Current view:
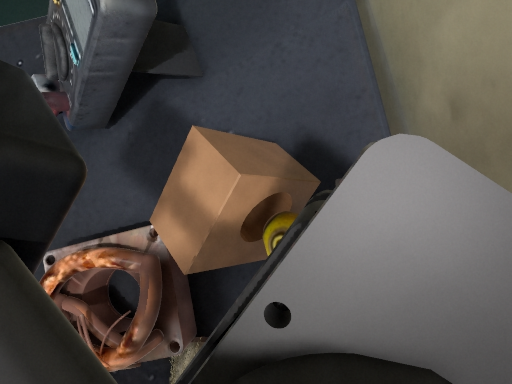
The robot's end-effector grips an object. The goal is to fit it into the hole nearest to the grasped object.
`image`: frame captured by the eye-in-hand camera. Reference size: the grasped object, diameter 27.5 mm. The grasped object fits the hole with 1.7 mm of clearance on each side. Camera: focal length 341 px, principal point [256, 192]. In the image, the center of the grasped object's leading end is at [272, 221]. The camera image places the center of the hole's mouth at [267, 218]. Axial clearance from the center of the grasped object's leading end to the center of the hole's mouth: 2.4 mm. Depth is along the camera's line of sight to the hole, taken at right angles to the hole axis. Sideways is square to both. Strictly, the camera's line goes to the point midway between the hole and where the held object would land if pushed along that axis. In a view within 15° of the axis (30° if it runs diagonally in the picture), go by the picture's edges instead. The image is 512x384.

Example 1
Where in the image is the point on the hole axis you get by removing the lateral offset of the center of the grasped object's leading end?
[270, 221]

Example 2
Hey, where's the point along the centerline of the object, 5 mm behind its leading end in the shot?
[279, 228]

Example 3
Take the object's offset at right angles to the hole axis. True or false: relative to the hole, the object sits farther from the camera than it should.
True

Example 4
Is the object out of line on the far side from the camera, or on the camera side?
On the far side from the camera, 2.0 mm.

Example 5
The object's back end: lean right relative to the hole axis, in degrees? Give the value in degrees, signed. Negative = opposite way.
4

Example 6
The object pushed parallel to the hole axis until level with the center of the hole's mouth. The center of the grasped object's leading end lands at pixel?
[269, 218]

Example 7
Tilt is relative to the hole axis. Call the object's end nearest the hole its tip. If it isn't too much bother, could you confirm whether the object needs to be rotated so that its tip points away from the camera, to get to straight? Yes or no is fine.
Yes

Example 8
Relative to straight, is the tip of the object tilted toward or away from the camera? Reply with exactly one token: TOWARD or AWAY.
TOWARD
